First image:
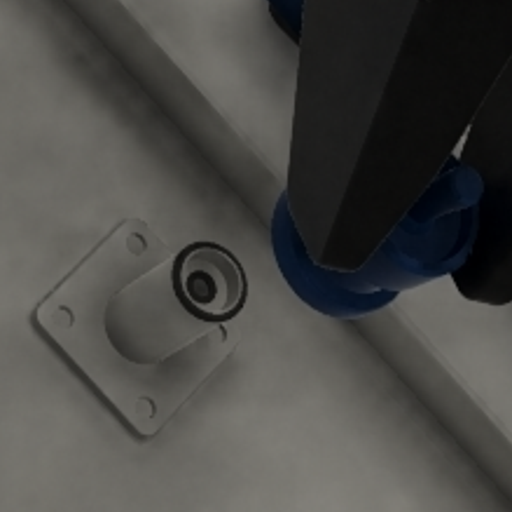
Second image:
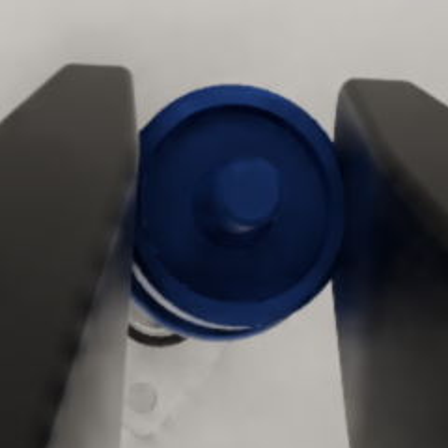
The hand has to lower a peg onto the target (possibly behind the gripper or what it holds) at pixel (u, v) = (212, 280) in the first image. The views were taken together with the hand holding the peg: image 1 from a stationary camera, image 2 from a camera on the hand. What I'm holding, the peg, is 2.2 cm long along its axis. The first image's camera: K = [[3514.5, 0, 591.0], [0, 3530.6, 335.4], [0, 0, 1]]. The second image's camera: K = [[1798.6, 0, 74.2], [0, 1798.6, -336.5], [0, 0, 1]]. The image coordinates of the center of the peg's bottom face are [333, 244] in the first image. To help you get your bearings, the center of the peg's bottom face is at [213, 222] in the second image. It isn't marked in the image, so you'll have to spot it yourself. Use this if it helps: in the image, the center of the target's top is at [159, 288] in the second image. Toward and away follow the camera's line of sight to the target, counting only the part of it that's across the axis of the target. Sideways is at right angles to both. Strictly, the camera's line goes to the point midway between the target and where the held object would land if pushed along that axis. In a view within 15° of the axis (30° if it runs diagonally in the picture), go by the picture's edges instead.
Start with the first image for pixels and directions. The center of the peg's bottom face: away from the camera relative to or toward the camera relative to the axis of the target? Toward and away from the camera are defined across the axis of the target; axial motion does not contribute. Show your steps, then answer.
Leading end at [333, 244], target at [212, 280]
Gap along the axis ≈ 24.9 mm
Pushed straight on, it lands at [207, 321]
Its miss has a component of 24.9 px toward the camera
Scale that way ≈ 8.46 px/mm
Offset = 24.9 / 8.46 = 2.9 mm
Answer: Toward
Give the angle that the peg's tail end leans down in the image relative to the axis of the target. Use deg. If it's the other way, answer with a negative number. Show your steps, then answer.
Leading end at [333, 244]
20 mm back along its center line: [456, 190]
If it were straight, that would be at [445, 176]
The difference has a component of 17.0 px down in the image
At about 11.3 px/mm, that's 17.0 / 11.3 = 1.5 mm
Its tail end leans asin(1.5 / 20) = 4° that way, so its leading end points up in the image
Answer: 4
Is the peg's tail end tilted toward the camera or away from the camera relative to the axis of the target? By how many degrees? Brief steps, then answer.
Leading end at [333, 244]
20 mm back along its center line: [456, 190]
If it were straight, that would be at [445, 176]
The difference has a component of 2.4 px away from the camera
At about 8.9 px/mm, that's 2.4 / 8.9 = 0.3 mm
Its tail end leans asin(0.3 / 20) = 1° that way, so its leading end points toward the camera
Answer: Away, 1°
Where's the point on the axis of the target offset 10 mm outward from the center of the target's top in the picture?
[260, 250]
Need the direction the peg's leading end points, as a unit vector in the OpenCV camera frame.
[-0.60, 0.22, 0.77]
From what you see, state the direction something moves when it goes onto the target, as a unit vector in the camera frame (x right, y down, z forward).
[-0.56, 0.28, 0.78]
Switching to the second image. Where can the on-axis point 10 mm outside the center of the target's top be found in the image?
[175, 290]
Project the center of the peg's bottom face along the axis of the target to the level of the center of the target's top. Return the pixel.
[166, 229]
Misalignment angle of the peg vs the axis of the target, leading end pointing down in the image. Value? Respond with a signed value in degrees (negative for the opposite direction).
3
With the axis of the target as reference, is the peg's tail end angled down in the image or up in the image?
Up
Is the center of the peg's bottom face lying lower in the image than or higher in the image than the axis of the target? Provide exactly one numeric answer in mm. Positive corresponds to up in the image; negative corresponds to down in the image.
4.3
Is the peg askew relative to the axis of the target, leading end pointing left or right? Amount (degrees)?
Right, 3°
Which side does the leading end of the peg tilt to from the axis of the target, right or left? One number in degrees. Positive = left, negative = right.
-3
